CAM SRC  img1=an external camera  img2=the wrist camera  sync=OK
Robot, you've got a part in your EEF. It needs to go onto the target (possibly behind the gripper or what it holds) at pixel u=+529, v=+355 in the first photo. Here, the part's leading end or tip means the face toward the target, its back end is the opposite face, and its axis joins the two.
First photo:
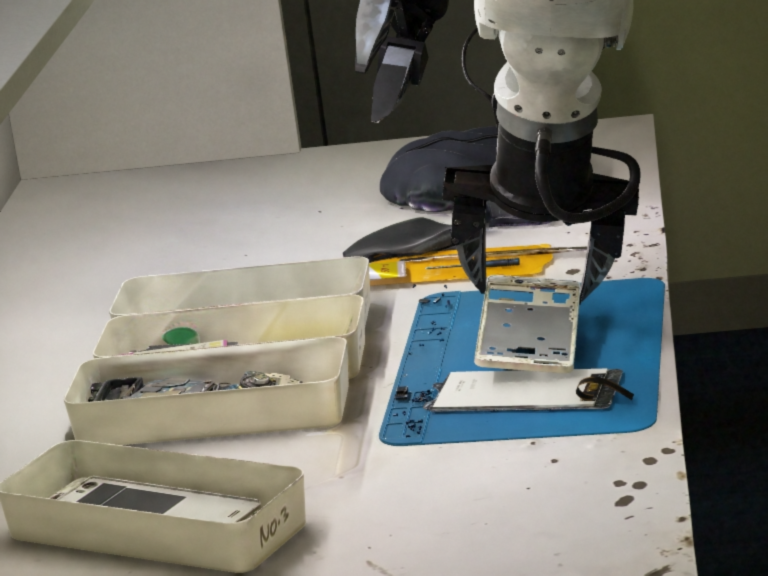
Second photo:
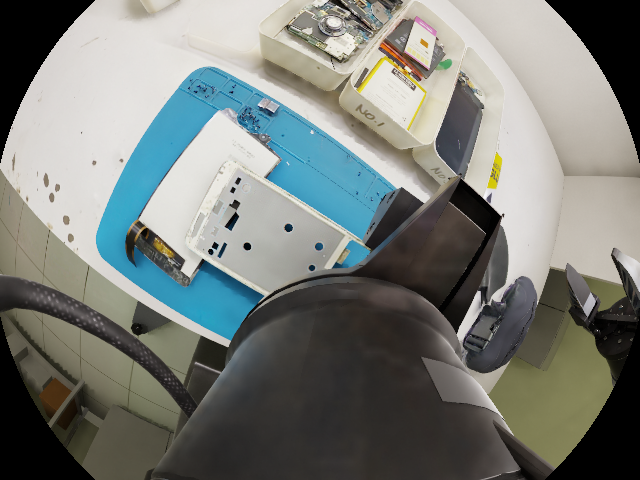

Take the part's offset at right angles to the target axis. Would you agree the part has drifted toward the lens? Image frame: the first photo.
No

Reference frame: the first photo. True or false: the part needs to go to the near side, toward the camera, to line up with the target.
True

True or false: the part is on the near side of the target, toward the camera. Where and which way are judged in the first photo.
False

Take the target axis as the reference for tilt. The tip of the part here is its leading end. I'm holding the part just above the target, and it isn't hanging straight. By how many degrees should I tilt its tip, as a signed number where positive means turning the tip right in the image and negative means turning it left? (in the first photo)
9°

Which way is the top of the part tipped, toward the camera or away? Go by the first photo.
toward

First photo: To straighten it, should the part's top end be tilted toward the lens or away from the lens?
Away from the lens, 6 degrees.

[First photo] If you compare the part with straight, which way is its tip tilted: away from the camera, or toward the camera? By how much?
Away from the camera, 6 degrees

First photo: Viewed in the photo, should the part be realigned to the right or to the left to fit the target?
Left
